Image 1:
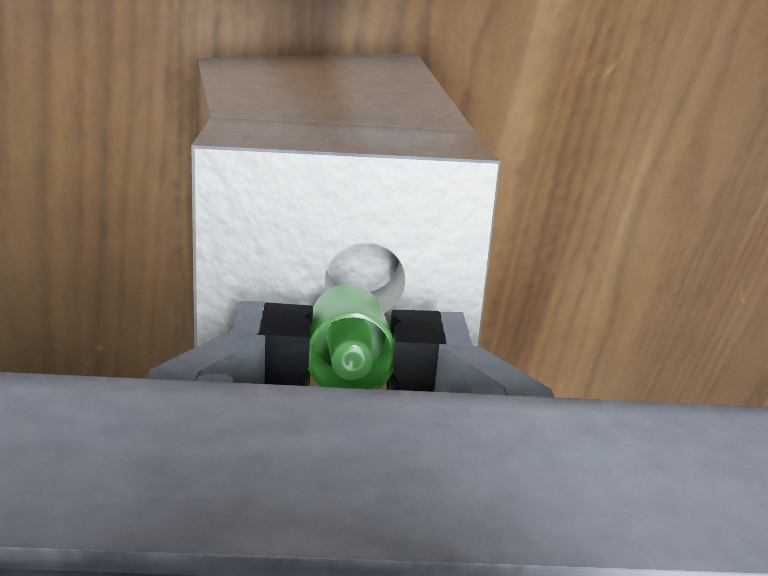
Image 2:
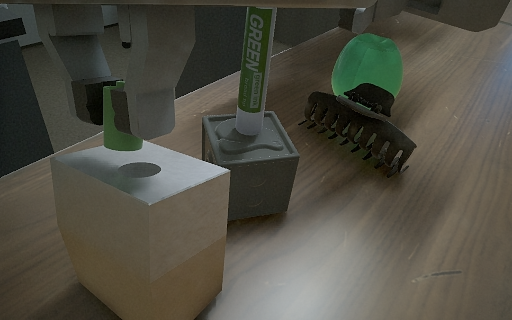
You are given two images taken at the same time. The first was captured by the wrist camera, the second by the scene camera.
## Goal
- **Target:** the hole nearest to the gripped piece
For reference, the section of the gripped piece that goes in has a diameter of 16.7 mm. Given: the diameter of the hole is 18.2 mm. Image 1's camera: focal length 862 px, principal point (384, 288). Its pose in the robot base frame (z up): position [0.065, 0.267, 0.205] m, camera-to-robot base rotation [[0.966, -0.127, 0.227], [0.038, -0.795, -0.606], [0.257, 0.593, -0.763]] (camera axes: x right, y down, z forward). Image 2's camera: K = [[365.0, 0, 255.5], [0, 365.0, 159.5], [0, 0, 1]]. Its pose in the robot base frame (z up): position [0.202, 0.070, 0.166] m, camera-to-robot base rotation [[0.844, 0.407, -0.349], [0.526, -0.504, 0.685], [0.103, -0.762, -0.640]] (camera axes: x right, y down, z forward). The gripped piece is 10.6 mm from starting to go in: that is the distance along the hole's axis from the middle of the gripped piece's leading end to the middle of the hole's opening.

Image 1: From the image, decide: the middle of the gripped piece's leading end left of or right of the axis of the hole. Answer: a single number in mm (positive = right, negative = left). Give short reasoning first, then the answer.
Leading end at (347, 318), hole at (365, 281)
Gap along the axis ≈ 10.6 mm
Pushed straight in, it lands at (345, 300)
Its miss has a component of 21.1 px left
Scale that way ≈ 4.41 px/mm
Offset = 21.1 / 4.41 = 4.8 mm
Answer: -4.8
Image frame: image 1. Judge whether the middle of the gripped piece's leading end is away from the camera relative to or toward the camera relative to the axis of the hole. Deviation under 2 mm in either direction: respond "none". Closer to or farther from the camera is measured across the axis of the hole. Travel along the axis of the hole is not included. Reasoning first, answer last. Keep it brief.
Image 1: leading end at (347, 318), hole at (365, 281)
Image 2: leading end at (123, 146), hole at (139, 169)
Let g be the gap along the axis, d the offset away from image 1's camera, and s the offset to the right in image 1
s ≈ -4.8 mm
In image 1 it looks 7.5 mm out along the axis: 0.35 g + 0.93 d + 0.03 s = 7.5
In image 2 it looks 10.0 mm out along the axis: 0.93 g - 0.27 d - 0.26 s = 10.0
Solving: g = 10.6 mm, d = 4.2 mm
Answer: Away
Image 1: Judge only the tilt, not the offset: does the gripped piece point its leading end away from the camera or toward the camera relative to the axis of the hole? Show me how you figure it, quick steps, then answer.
If it were straight, the gripped piece would be seen about 23° from end-on
It's seen about 17° from end-on
Its rear end leans 23 - 17 = 6° toward the camera, so its leading end points away from the camera
Answer: Away
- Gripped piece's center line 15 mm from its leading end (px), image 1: (349, 340)
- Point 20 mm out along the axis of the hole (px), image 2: (138, 125)
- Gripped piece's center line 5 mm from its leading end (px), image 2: (123, 135)
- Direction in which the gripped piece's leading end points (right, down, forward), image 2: [-0.14, 0.95, 0.26]
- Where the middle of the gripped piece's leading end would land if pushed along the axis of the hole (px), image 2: (124, 169)
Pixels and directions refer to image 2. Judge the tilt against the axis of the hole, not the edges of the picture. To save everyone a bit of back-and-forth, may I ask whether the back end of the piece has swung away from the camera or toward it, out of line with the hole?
Away
